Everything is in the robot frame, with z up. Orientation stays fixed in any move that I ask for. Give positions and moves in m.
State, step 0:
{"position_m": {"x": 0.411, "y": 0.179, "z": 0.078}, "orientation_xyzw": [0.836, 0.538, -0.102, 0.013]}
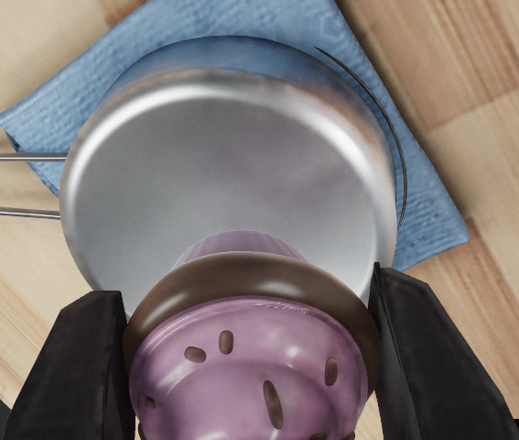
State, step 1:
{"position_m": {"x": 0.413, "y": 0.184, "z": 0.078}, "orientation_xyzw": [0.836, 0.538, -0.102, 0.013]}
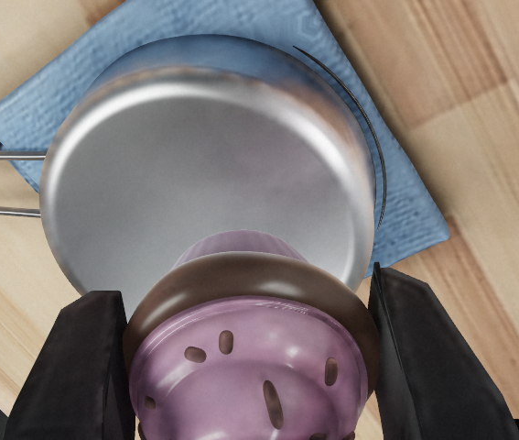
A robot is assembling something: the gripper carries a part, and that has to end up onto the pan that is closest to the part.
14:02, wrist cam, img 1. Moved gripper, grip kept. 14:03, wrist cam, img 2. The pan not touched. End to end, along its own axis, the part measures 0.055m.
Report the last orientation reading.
[0.836, 0.538, -0.102, 0.013]

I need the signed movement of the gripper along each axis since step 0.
{"x": 0.002, "y": 0.005, "z": 0.000}

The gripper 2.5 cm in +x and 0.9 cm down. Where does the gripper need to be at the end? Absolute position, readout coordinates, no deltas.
{"x": 0.438, "y": 0.184, "z": 0.069}
